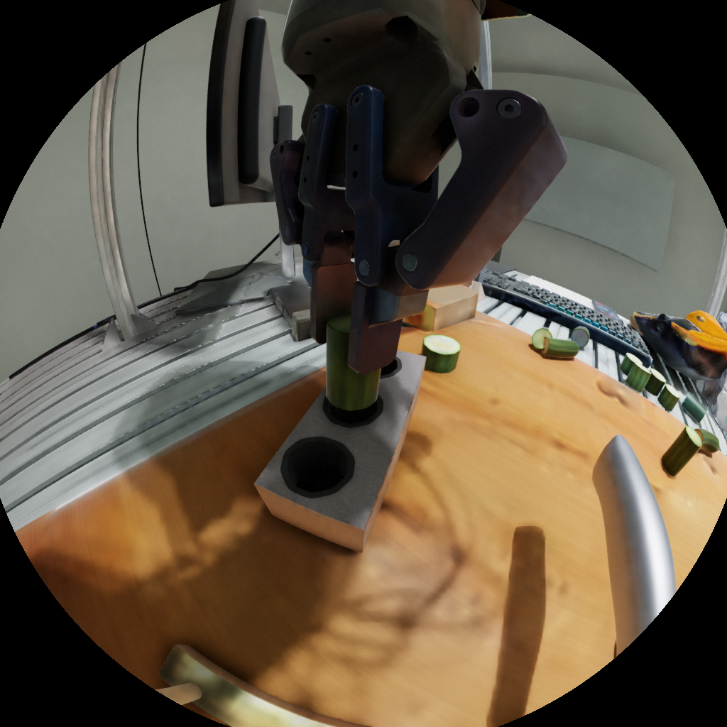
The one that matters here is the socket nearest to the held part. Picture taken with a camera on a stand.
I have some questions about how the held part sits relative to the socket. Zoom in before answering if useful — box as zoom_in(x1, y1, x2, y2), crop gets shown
zoom_in(300, 340, 400, 440)
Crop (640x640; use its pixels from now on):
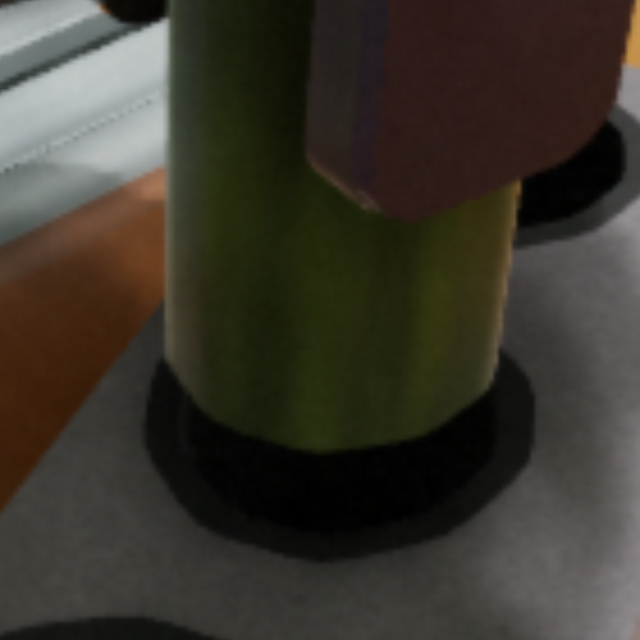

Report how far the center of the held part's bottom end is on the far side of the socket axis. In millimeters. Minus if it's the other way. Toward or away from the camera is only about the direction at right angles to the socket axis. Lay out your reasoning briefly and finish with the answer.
Leading end at (330,340), socket at (337,411)
Gap along the axis ≈ 9.4 mm
Pushed straight in, it lands at (330,423)
Its miss has a component of 11.9 px nearer to the camera
Scale that way ≈ 8.07 px/mm
Offset = 11.9 / 8.07 = 1.5 mm
Answer: -1.5

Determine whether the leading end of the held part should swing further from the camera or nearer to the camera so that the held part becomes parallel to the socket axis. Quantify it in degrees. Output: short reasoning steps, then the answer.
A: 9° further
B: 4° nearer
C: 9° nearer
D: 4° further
If it were straight, the held part would be seen about 49° from end-on
It's seen about 53° from end-on
Its top leans 53 - 49 = 4° further from the camera, so its leading end points nearer to the camera
Answer: D

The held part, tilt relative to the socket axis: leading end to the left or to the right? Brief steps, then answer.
Leading end at (330,340)
10 mm back along its center line: (336,239)
If it were straight, that would be at (330,244)
The difference has a component of 6.3 px to the right
At about 12.86 px/mm, that's 6.3 / 12.86 = 0.5 mm
Its top leans asin(0.5 / 10) = 3° that way, so its leading end points to the left
Answer: left

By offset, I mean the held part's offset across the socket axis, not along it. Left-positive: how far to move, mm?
-0.6 mm

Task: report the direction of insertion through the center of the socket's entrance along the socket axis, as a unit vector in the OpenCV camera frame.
[-0.03, 0.82, 0.57]

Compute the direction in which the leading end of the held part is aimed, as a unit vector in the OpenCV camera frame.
[-0.08, 0.86, 0.51]

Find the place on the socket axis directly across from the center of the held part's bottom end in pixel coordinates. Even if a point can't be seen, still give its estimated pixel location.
(337,329)

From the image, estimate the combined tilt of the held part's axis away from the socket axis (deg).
5
